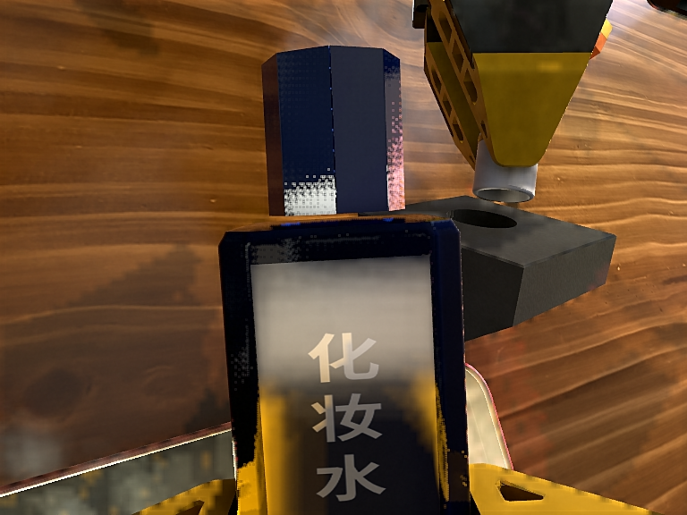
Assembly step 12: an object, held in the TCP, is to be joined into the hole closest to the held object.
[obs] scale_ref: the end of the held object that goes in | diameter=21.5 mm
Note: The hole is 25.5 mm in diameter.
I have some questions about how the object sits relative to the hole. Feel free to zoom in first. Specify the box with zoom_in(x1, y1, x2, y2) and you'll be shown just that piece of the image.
zoom_in(420, 130, 580, 290)
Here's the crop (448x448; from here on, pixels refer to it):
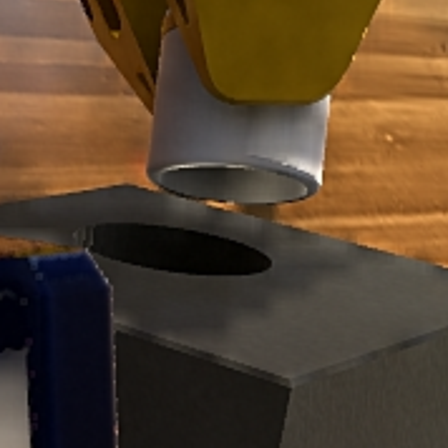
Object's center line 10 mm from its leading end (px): (240, 109)
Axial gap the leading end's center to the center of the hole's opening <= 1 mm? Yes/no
No
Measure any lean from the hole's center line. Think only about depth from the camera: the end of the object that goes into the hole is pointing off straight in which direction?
Toward the camera
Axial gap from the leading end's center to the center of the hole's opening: 9.5 mm
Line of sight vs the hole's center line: 76.9°
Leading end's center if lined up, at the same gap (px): (183, 177)
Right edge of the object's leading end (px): (319, 193)
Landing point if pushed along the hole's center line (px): (218, 257)
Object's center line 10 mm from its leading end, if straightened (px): (245, 107)
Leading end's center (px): (231, 185)
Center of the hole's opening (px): (171, 248)
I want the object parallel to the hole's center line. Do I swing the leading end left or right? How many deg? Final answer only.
Left, 3.1°
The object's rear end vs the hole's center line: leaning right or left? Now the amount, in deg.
Left, 3.1°
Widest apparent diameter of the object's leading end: 175 px
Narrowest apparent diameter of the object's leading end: 41 px
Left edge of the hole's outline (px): (73, 233)
